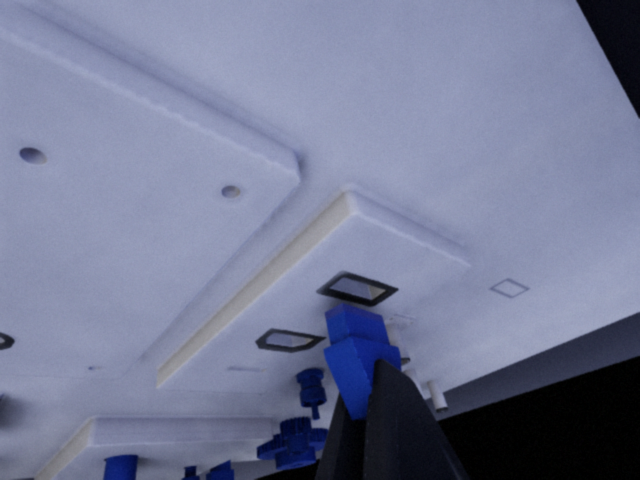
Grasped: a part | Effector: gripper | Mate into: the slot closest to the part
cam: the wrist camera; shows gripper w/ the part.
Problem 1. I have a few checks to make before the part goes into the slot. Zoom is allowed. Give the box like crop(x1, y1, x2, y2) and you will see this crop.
crop(240, 240, 410, 410)
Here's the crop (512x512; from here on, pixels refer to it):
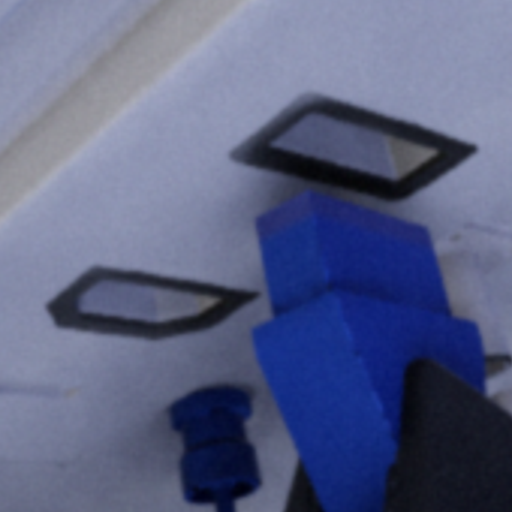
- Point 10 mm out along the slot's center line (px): x=384, y=246

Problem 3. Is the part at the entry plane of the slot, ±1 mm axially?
No
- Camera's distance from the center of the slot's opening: 10.9 cm
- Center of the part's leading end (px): x=345, y=223

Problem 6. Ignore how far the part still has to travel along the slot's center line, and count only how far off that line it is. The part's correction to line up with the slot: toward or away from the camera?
Away
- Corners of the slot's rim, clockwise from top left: x=259, y=150, x=312, y=110, x=451, y=154, x=398, y=188

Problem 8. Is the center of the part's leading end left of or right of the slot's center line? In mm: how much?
2.9 mm left
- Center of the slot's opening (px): x=358, y=152
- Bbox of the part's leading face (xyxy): [253, 189, 428, 252]

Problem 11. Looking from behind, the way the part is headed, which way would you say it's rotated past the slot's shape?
Clockwise.

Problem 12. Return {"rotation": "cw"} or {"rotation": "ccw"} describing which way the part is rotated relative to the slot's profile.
{"rotation": "cw"}
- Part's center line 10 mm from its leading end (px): x=370, y=329

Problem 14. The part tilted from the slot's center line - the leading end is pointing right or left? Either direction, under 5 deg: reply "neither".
neither
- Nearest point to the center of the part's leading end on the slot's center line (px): x=377, y=223

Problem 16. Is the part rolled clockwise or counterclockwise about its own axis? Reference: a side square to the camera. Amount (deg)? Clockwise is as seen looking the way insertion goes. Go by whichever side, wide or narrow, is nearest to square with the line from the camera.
33.6 deg counterclockwise

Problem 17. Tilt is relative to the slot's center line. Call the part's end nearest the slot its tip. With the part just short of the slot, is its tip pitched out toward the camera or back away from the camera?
Out toward the camera

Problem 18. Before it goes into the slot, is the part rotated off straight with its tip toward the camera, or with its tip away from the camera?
It's rotated with its tip toward the camera.
